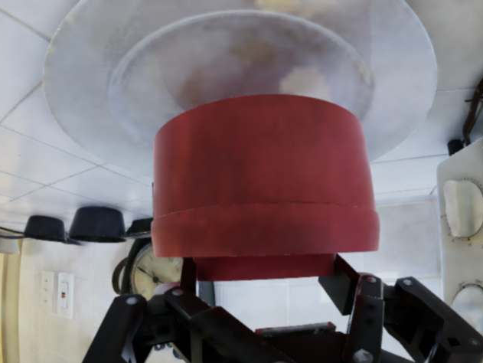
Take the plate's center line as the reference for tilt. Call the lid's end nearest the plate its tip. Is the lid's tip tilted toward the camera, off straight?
Yes.

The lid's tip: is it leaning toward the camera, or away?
toward

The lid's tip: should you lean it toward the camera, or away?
away

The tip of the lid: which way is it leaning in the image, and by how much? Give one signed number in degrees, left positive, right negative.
1.7°

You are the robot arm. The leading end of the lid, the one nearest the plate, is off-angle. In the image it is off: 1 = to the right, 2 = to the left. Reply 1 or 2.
2

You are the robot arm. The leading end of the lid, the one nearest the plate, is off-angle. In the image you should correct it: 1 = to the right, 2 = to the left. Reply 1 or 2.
1

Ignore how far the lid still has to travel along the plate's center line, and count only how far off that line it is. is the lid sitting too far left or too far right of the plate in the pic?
too far right

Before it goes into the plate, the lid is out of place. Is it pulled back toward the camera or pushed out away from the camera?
Pushed out
